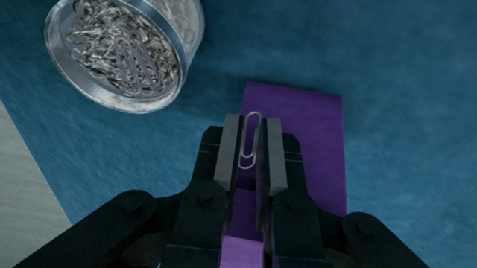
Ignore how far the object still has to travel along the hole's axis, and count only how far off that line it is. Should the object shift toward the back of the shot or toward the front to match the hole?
Toward the front

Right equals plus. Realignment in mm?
2 mm

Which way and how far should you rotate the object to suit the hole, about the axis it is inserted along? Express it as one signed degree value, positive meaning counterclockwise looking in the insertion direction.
-20°

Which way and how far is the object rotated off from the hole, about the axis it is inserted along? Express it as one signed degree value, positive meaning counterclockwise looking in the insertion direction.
+20°

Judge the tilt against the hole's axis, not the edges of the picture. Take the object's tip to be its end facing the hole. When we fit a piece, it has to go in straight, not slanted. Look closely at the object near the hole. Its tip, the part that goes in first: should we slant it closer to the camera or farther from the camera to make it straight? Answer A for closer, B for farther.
B

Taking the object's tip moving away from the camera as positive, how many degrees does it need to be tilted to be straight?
11°

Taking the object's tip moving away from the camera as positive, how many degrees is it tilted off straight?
-11°

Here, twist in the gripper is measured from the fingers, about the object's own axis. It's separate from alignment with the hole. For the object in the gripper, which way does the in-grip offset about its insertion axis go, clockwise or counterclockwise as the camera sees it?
counterclockwise

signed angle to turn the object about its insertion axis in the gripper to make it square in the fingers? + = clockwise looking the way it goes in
+15°

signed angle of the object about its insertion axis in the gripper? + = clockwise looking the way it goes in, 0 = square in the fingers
-15°
